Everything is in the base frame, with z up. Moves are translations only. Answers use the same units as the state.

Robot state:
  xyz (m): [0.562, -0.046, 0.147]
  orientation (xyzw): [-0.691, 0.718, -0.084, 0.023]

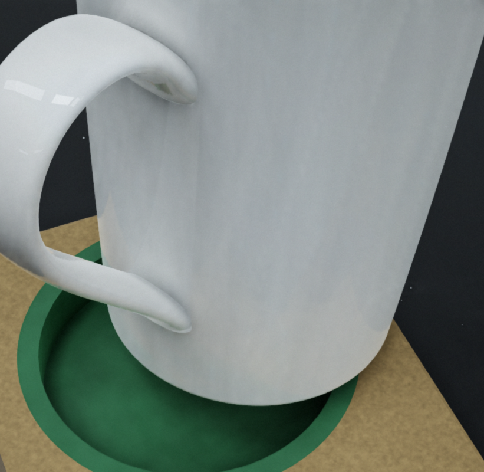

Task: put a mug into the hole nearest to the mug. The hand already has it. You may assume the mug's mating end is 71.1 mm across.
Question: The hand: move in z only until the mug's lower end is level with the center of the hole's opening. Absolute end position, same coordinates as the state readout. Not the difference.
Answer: [0.562, -0.046, 0.141]
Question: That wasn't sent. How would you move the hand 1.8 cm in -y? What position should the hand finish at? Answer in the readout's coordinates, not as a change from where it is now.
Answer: [0.562, -0.064, 0.147]
